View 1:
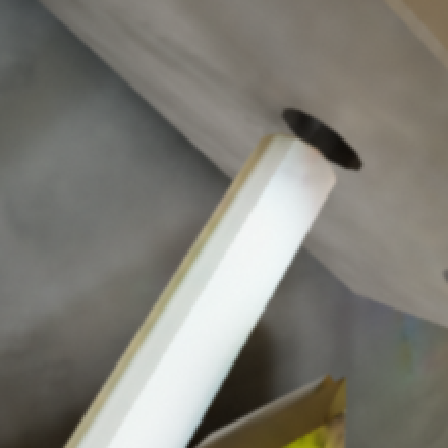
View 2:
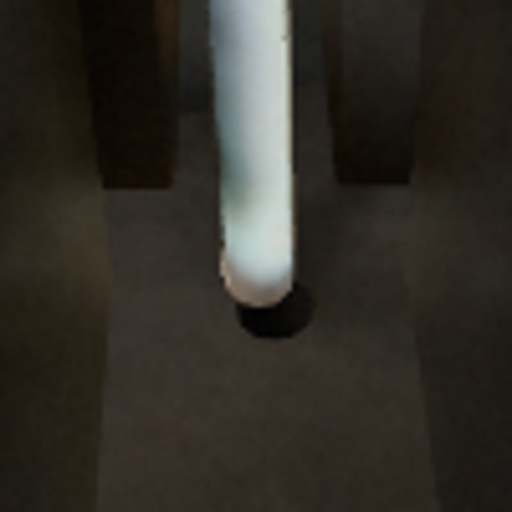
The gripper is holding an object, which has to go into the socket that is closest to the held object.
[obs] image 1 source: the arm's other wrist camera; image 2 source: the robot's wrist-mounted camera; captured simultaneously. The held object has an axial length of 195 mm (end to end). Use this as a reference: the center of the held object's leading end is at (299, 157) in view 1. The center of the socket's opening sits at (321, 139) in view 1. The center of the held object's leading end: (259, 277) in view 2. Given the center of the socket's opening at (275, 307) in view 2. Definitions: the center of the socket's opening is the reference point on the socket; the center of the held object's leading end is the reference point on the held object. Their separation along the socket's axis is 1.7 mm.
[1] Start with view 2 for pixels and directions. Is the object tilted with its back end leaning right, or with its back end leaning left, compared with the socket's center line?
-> right

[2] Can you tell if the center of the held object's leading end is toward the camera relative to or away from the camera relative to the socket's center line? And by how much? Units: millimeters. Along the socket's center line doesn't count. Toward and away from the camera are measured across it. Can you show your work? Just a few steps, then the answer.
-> View 2: leading end at (259, 277), socket at (275, 307)
View 1: leading end at (299, 157), socket at (321, 139)
Let g be the gap along the axis, d the offset away from view 2's camera, and s the offset to the right in view 2
s ≈ -1.3 mm
In view 2 it looks 3.2 mm out along the axis: 0.71 g + 0.7 d = 3.2
In view 1 it looks 2.5 mm out along the axis: 0.96 g + 0.23 d - 0.17 s = 2.5
Solving: g = 1.7 mm, d = 2.9 mm
Answer: 2.9 mm away

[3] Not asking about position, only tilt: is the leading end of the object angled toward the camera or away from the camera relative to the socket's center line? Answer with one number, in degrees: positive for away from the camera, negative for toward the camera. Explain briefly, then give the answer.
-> If it were straight, the object would be seen about 46° from end-on
It's seen about 33° from end-on
Its back end leans 46 - 33 = 13° toward the camera, so its leading end points away from the camera
Answer: 13

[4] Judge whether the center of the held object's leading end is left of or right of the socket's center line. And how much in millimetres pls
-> 1.3 mm left
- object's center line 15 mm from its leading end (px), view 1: (217, 294)
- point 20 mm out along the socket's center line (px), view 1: (183, 328)
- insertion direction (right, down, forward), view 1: [0.59, -0.74, 0.33]
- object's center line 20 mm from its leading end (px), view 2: (253, 159)
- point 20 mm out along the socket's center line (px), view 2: (253, 157)
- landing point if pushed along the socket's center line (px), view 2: (260, 288)
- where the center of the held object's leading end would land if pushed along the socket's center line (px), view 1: (310, 143)
